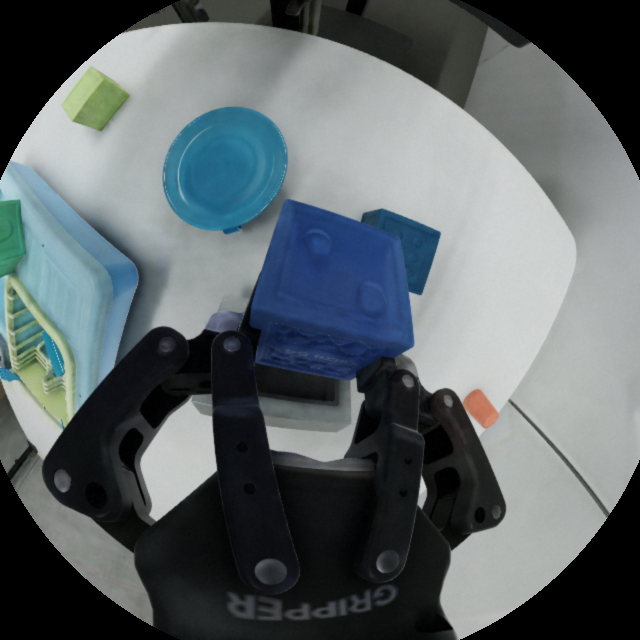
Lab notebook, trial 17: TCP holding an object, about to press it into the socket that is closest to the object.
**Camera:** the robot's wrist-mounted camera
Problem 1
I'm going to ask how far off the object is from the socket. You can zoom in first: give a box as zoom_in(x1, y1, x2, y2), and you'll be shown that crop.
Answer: zoom_in(110, 200, 410, 500)
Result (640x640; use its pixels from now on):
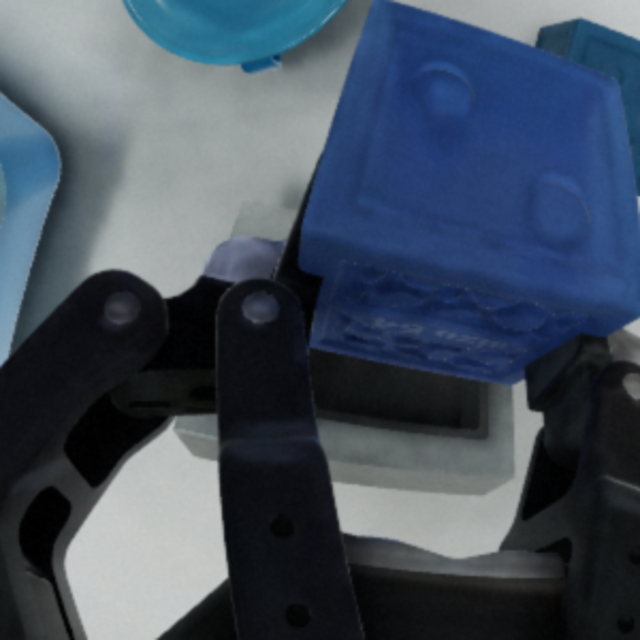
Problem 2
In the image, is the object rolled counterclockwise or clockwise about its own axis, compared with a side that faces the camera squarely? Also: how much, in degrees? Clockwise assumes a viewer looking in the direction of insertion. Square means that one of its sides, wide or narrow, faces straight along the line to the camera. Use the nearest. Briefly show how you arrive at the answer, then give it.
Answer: Across its leading end, its midline runs from (313, 241) to (517, 287)
Square to the camera, that would run from (329, 208) to (509, 320)
So it's rolled about 22° counterclockwise
Answer: Counterclockwise, 22°
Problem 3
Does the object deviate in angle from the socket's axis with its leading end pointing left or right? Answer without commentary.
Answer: Left
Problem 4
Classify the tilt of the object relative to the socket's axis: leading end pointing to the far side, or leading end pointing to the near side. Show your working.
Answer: Leading end at (419, 265)
50 mm back along its center line: (496, 141)
If it were straight, that would be at (478, 105)
The difference has a component of 23.3 px to the near side
At about 3.29 px/mm, that's 23.3 / 3.29 = 7.1 mm
Its back end leans asin(7.1 / 50) = 8° that way, so its leading end points to the far side
Answer: Far side
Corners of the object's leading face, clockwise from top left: (335, 154), (518, 202), (513, 387), (289, 347)
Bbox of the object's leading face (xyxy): [289, 154, 518, 387]
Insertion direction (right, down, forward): [-0.25, 0.58, 0.77]
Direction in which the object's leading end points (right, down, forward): [-0.31, 0.43, 0.85]
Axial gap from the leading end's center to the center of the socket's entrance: 40.4 mm
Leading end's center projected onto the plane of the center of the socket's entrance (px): (392, 338)
